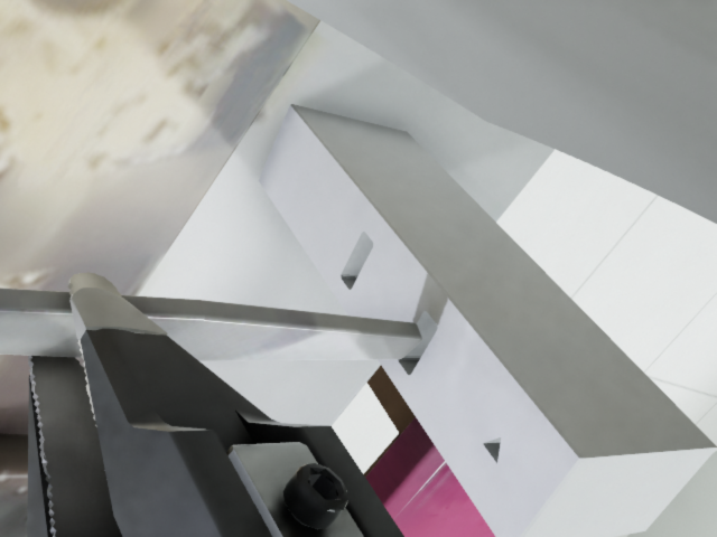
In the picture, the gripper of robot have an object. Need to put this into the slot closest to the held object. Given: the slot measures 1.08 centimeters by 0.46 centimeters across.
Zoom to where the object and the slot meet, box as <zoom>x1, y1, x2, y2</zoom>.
<zoom>250, 210, 490, 450</zoom>
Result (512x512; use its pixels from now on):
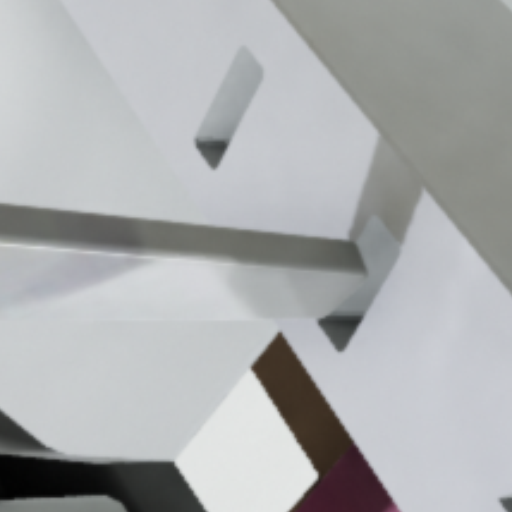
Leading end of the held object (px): (343, 280)
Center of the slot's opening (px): (357, 284)
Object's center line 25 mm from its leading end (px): (62, 266)
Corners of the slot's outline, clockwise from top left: (373, 211), (403, 249), (340, 356), (313, 317)
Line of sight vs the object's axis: 50.0°
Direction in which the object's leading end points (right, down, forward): [0.81, 0.09, 0.59]
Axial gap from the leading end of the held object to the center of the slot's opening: 2 mm
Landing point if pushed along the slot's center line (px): (359, 281)
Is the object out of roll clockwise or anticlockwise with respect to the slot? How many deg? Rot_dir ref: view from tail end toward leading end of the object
Clockwise, 16.0°
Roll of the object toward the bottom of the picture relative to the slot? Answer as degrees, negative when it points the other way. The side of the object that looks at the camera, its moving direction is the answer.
16.0
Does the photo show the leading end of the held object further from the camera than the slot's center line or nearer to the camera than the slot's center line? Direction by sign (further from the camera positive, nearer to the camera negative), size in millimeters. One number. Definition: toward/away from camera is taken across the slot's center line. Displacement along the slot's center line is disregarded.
0
